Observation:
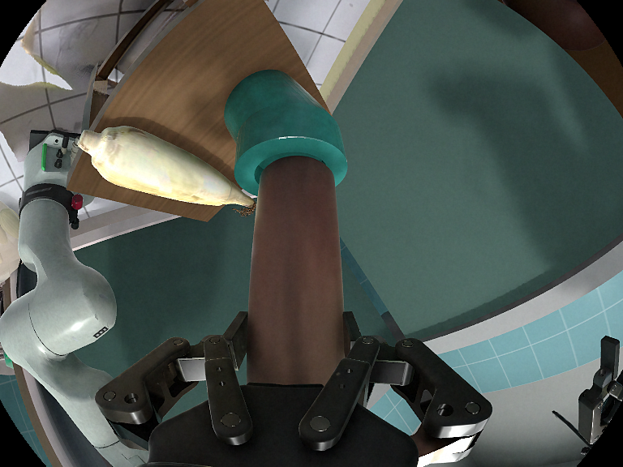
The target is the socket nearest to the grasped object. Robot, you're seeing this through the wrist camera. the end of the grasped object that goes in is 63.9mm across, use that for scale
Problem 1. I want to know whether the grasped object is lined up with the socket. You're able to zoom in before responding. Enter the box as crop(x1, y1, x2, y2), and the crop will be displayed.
crop(130, 90, 480, 440)
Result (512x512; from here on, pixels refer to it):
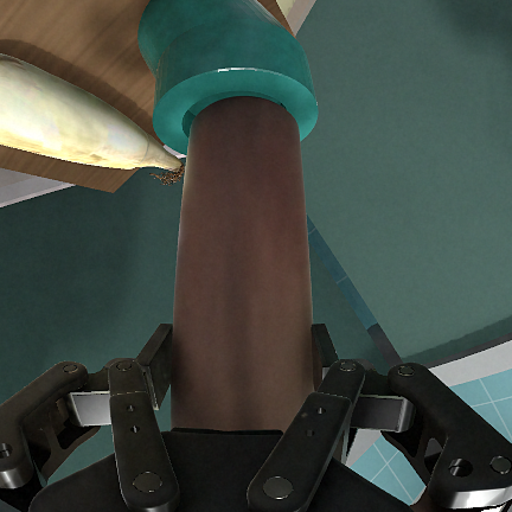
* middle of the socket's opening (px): x=235, y=124
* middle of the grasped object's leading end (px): x=244, y=131
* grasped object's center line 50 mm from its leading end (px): x=243, y=207
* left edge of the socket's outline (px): x=182, y=129
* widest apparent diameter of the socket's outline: 108 px
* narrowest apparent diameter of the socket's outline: 60 px
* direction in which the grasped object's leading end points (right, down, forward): [-0.02, -0.90, 0.44]
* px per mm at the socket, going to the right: 1.7
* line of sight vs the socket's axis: 56°
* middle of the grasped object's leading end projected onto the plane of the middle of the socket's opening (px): x=244, y=123
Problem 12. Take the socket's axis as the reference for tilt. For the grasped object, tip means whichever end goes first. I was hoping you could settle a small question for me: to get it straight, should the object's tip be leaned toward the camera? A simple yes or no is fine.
Yes
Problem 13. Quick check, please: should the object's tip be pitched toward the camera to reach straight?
Yes
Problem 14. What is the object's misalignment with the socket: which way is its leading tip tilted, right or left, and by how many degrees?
Right, 4 degrees
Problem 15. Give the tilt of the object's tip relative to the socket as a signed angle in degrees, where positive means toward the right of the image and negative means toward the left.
+4°
